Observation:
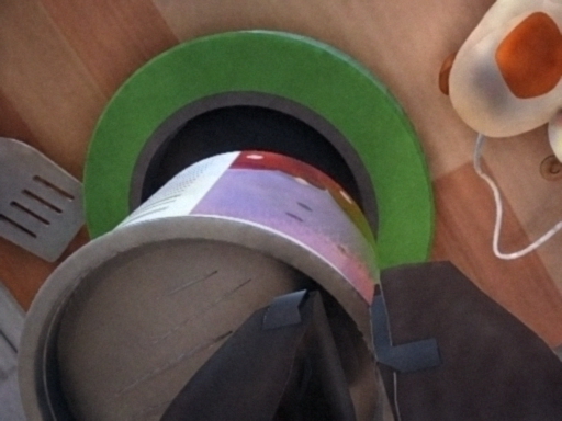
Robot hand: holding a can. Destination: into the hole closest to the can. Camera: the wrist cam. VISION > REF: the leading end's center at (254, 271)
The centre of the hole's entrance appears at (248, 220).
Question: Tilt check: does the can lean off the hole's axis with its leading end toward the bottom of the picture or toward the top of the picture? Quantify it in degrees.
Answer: Down, 1.4°
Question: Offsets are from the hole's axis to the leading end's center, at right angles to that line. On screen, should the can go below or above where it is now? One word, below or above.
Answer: above
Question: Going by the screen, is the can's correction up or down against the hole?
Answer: The correction is up on the screen.
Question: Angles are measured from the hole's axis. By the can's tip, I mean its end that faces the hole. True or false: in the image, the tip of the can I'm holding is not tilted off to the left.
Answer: False
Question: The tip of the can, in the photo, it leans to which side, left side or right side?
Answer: left
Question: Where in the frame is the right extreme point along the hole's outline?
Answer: (364, 227)
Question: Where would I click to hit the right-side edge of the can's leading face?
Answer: (378, 277)
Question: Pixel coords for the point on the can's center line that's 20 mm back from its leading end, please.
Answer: (241, 308)
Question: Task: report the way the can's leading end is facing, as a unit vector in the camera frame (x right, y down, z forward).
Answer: [0.11, -0.30, 0.95]
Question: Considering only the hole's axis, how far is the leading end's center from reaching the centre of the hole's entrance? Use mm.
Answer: 21 mm
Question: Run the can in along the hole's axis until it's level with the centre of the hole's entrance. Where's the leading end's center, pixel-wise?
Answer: (271, 240)
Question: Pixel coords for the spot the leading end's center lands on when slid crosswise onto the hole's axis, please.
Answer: (228, 248)
